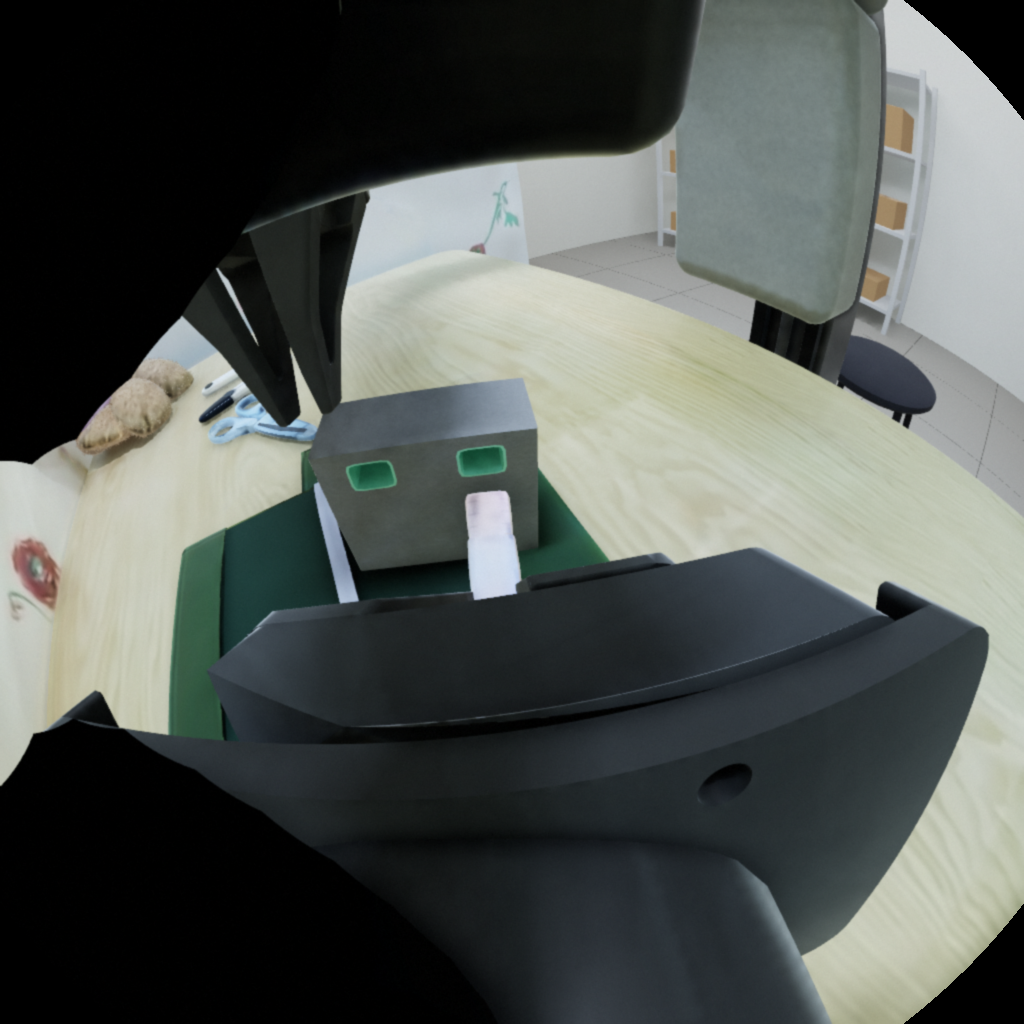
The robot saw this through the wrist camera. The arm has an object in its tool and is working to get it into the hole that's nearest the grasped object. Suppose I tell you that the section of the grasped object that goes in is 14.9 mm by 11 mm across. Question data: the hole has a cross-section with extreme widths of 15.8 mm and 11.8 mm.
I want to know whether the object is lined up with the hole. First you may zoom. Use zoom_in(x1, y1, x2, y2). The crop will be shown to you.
zoom_in(360, 360, 570, 570)
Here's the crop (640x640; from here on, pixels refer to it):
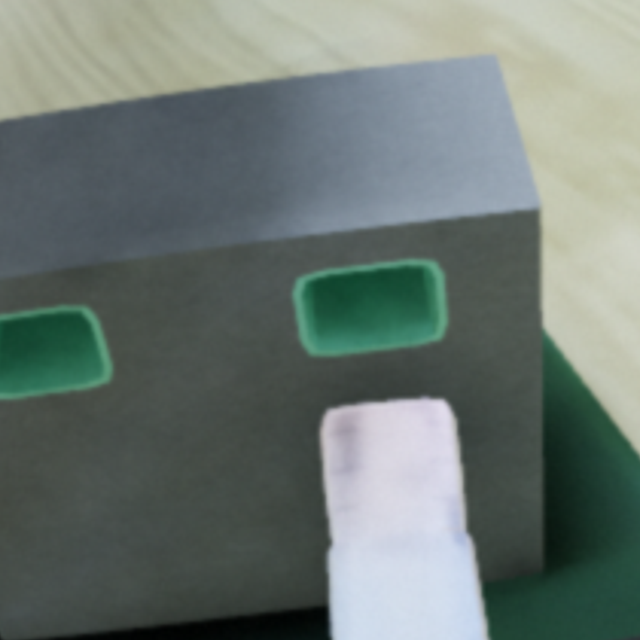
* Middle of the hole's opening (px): (371, 309)
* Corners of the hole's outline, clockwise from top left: (298, 278), (434, 261), (440, 338), (311, 354)
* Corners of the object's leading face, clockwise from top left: (320, 399), (448, 386), (450, 437), (327, 448)
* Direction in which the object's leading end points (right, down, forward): [-0.11, -0.77, 0.63]
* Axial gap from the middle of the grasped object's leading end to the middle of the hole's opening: 0.014 m
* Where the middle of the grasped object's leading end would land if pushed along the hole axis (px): (376, 335)

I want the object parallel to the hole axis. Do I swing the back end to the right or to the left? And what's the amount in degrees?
Right, 1°

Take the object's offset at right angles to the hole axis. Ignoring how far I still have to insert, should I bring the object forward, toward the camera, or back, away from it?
I should bring it forward.

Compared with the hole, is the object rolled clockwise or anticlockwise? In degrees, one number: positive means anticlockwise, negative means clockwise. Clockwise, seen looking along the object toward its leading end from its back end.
-1

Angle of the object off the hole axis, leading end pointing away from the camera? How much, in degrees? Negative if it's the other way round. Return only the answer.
-4
